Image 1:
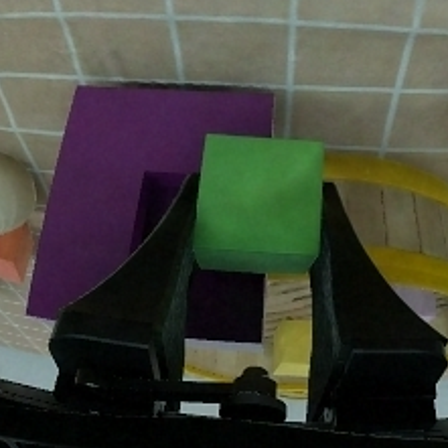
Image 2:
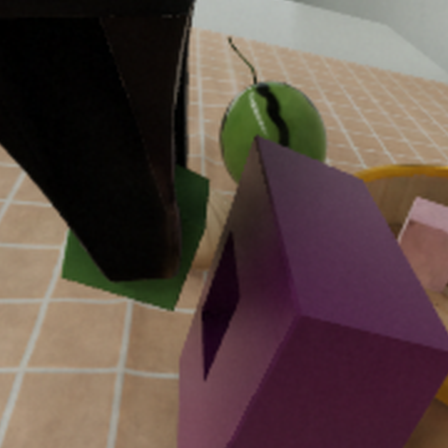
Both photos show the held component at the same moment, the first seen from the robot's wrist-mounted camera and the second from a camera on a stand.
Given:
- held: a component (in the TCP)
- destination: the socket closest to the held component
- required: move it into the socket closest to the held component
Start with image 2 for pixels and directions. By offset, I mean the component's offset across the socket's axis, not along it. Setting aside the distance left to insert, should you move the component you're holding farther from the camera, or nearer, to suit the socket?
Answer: Nearer

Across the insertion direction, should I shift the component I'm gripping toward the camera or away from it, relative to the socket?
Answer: I should shift it toward the camera.

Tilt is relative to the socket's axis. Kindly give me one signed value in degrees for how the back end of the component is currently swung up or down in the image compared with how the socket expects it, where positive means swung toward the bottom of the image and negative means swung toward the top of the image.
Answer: -5°

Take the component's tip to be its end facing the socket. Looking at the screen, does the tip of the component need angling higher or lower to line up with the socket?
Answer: Higher

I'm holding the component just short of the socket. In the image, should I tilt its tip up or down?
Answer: Up

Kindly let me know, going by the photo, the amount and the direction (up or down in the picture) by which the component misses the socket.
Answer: Up, 16 mm

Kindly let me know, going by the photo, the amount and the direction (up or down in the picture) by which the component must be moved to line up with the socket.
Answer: Down, 16 mm
